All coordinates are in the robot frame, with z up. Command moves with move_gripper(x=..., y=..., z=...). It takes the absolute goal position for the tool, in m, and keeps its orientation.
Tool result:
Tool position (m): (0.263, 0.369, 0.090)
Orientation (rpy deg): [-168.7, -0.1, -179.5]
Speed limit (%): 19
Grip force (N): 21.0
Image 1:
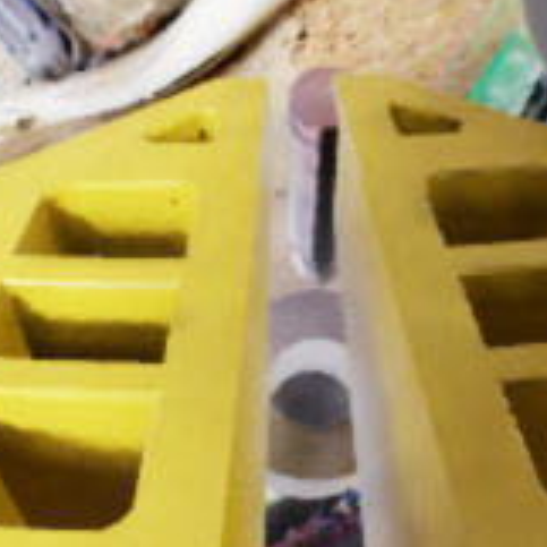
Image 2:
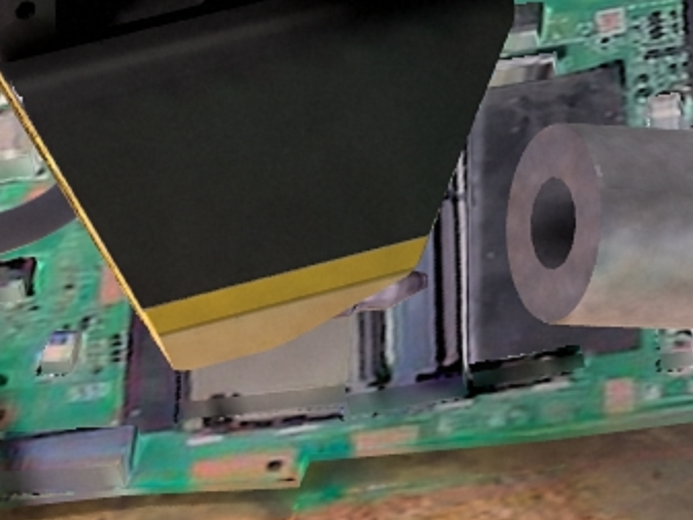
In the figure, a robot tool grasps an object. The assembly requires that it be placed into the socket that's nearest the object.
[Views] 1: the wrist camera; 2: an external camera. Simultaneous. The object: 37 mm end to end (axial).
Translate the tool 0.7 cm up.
move_gripper(x=0.263, y=0.369, z=0.097)
